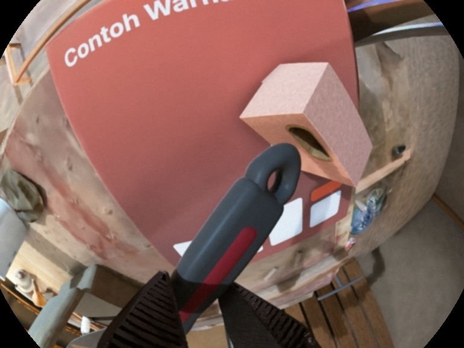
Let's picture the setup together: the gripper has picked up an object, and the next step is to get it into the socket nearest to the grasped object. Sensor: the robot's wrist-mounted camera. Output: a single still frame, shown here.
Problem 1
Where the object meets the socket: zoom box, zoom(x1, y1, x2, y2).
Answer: zoom(150, 60, 370, 280)
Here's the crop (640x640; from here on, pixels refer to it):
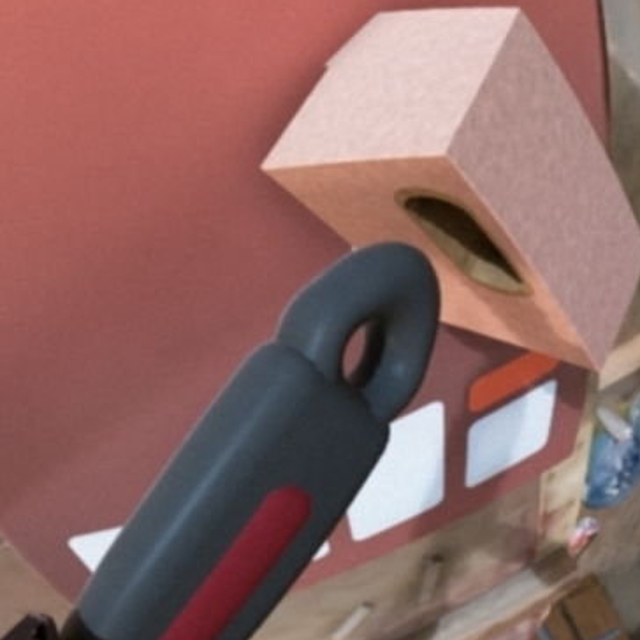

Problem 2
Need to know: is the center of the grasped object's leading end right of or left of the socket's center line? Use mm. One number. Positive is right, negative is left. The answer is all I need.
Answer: -7

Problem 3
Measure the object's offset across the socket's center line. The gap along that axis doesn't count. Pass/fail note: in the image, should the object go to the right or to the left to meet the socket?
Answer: To the right

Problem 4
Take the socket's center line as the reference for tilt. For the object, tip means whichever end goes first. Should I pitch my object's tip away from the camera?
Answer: No.

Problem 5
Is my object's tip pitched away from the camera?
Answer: Yes.

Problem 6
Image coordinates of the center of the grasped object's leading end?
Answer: [416, 251]

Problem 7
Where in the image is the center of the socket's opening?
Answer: [466, 246]

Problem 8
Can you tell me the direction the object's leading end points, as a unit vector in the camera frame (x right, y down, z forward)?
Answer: [0.56, -0.82, 0.10]

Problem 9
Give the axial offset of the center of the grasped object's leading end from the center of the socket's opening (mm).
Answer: 6 mm

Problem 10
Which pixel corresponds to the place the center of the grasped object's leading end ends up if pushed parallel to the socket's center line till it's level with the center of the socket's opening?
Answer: [432, 223]
